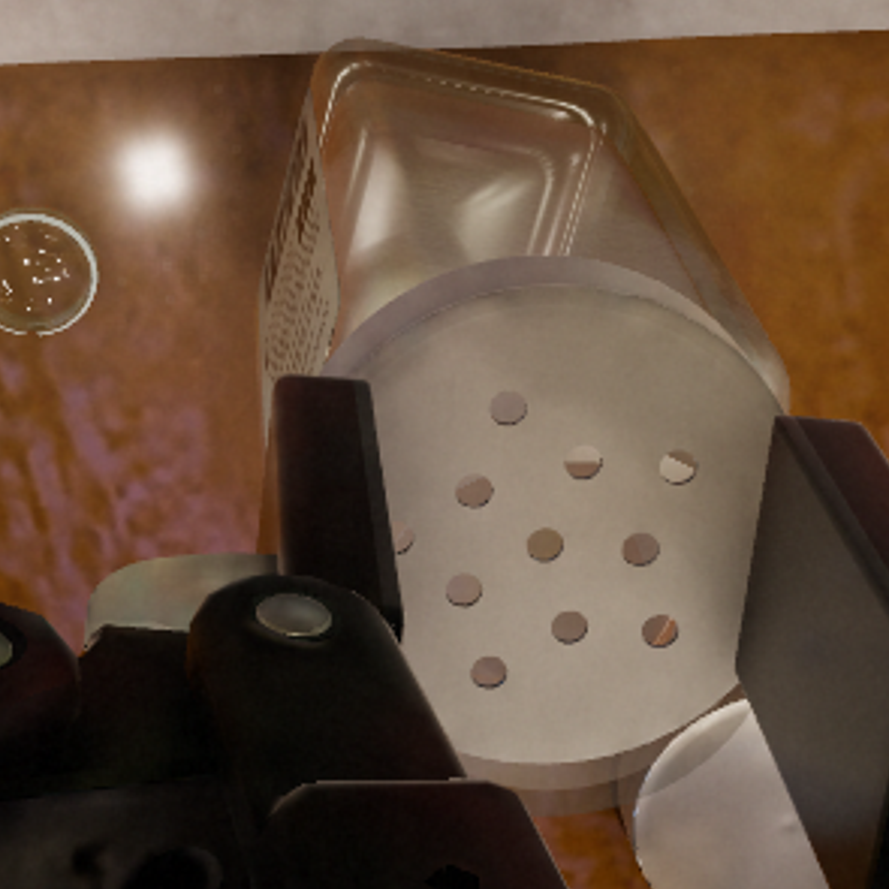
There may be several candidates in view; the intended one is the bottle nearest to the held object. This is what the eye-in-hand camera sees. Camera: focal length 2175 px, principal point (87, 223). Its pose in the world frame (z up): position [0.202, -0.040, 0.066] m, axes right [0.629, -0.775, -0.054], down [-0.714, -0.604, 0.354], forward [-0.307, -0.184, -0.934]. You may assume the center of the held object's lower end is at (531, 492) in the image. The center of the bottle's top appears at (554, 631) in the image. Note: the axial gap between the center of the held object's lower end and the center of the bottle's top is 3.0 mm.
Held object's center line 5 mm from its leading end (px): (541, 516)
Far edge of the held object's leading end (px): (593, 707)
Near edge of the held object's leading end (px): (466, 264)
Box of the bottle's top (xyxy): [331, 432, 780, 816]
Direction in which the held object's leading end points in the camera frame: [0.05, -0.27, 0.96]
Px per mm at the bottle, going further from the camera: 10.2
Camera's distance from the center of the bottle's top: 19.2 cm
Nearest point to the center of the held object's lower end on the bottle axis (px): (560, 650)
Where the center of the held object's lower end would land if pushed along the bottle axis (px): (526, 475)
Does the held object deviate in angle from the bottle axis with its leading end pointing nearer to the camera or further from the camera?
Further
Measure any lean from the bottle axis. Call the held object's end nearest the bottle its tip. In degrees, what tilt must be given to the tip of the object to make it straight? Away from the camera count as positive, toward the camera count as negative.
-5°
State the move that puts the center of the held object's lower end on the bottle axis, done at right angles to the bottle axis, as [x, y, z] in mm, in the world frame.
[-9.3, -12.0, 0.0]
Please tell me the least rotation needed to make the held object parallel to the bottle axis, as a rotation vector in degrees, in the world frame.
[3, -4, 0]
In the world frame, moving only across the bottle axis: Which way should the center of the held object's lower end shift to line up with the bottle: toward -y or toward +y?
-y
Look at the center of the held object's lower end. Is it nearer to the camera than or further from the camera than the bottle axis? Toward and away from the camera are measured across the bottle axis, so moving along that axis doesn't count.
Nearer
